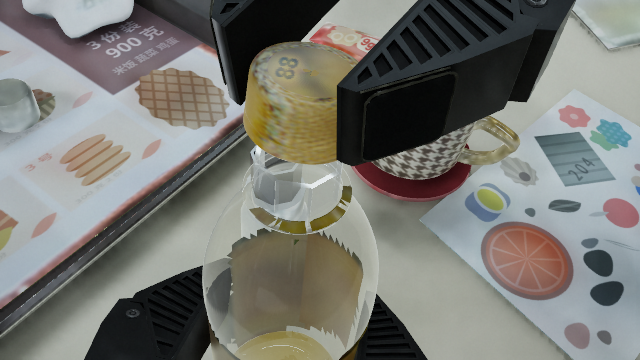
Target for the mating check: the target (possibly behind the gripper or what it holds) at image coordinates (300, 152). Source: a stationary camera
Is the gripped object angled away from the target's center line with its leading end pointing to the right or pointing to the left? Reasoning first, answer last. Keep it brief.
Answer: Leading end at (302, 126)
10 mm back along its center line: (308, 94)
If it were straight, that would be at (305, 97)
The difference has a component of 3.1 px to the right
At about 4.06 px/mm, that's 3.1 / 4.06 = 0.8 mm
Its top leans asin(0.8 / 10) = 5° that way, so its leading end points to the left
Answer: Left
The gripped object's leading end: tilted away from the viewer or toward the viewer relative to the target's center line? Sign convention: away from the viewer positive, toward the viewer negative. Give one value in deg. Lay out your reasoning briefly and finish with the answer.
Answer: If it were straight, the gripped object would be seen about 45° from end-on
It's seen about 53° from end-on
Its top leans 53 - 45 = 8° away from the viewer, so its leading end points toward the viewer
Answer: -8
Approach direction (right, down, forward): [-0.08, 0.64, 0.76]
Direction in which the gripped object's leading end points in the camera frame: [-0.16, 0.73, 0.66]
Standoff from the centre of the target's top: 9.7 mm
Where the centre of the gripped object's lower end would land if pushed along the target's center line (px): (300, 151)
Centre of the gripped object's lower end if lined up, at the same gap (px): (302, 126)
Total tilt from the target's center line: 9 deg
